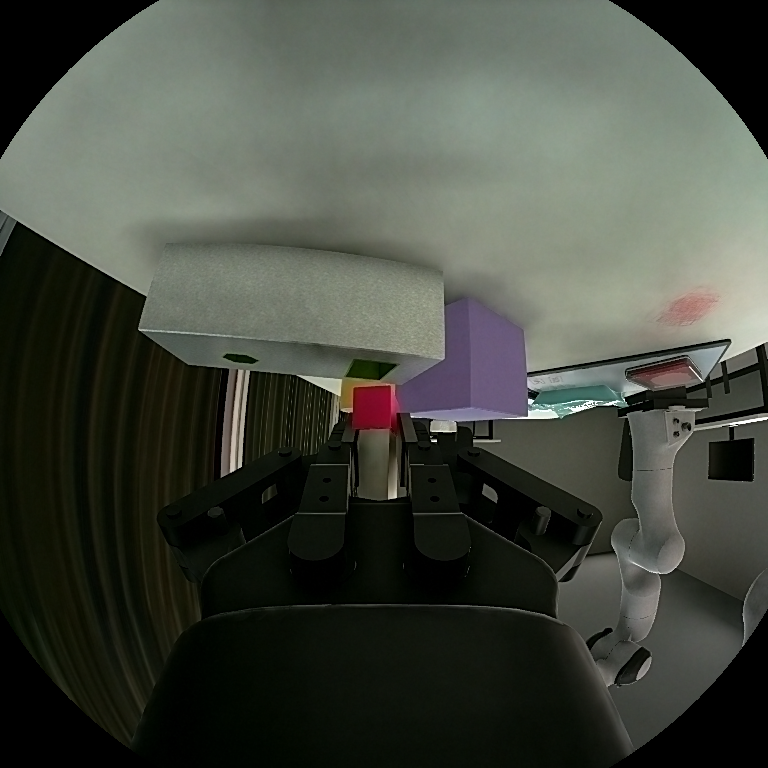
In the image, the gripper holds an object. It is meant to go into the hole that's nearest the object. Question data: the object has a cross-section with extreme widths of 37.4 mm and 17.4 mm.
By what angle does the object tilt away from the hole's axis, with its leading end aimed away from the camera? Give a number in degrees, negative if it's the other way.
9

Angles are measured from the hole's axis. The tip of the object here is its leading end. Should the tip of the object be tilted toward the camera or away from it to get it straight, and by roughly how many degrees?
Toward the camera, 9°

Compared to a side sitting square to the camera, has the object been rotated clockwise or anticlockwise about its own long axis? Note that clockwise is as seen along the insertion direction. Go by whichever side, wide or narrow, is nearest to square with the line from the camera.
anticlockwise

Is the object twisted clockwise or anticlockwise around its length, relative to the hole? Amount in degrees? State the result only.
23 deg anticlockwise

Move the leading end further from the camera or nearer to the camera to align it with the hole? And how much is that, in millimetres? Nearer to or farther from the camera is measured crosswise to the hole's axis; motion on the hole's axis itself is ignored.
Hard to tell from this view: somewhere between 2.0 mm further and 13.0 mm further. A closer look or another angle would help.

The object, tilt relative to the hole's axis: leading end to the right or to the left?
left

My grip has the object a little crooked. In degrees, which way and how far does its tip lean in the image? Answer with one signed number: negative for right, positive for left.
3°

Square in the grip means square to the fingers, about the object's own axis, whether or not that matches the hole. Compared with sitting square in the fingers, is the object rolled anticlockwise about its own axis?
yes

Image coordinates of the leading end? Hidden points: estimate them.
(378,397)

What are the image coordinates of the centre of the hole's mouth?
(368,371)

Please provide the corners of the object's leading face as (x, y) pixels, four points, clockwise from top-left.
(352,387), (390,384), (399,406), (369,408)

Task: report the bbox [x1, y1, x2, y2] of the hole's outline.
[345, 359, 397, 380]

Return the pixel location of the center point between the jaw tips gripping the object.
(379,435)

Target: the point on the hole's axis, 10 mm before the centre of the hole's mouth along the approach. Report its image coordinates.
(367,389)

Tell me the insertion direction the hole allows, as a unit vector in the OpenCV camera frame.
[0.05, -0.98, 0.19]

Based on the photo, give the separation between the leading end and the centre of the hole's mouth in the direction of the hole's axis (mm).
16.3

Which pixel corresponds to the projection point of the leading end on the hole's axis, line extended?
(367,400)

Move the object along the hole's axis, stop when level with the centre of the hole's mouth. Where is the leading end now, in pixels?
(380,366)
